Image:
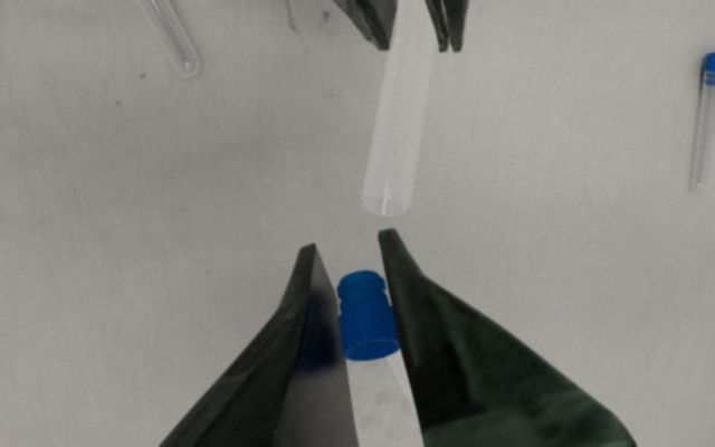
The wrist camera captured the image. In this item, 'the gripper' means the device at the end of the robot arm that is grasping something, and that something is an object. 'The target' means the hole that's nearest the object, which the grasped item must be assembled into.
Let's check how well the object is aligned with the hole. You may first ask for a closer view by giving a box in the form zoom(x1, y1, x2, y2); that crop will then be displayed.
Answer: zoom(220, 150, 450, 380)
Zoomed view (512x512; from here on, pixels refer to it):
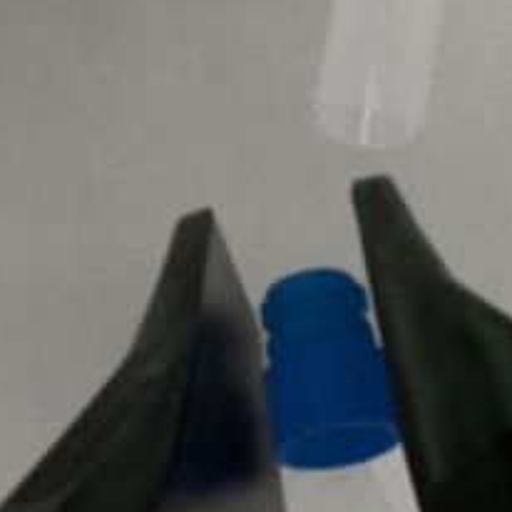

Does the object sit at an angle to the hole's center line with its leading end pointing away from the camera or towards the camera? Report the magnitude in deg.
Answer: away, 13°

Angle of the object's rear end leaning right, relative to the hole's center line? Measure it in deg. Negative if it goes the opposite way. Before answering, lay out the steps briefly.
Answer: Leading end at (310,289)
10 mm back along its center line: (327,381)
If it were straight, that would be at (293,386)
The difference has a component of 32.4 px right
At about 10.16 px/mm, that's 32.4 / 10.16 = 3.2 mm
Its rear end leans asin(3.2 / 10) = 19° that way, so its leading end points left
Answer: 19

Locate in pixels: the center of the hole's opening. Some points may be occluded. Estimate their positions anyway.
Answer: (367,127)

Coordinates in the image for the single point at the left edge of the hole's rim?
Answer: (314,118)

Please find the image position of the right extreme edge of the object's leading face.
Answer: (363,283)

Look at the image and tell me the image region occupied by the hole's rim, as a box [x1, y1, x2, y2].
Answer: [314, 106, 419, 147]

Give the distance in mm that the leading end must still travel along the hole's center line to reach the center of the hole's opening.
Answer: 19.0 mm

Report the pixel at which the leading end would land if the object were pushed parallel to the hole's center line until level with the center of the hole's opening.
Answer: (340,118)
